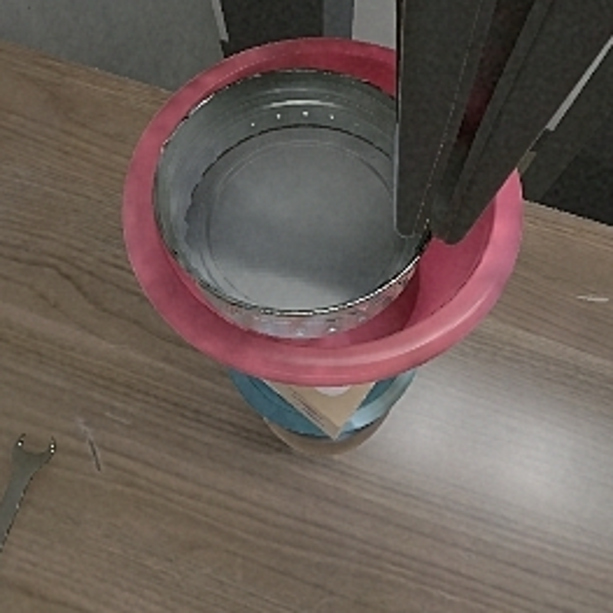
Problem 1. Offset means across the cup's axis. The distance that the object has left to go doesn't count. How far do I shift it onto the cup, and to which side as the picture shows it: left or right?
3.8 mm to the right

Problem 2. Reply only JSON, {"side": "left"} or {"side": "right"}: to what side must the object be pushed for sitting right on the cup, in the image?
{"side": "right"}

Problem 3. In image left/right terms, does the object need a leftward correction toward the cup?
No

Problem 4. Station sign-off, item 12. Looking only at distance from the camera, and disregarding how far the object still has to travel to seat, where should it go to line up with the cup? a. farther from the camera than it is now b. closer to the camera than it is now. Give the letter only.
a

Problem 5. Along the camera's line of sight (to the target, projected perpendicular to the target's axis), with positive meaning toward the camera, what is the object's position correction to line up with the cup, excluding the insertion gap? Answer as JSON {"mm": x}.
{"mm": -11.5}
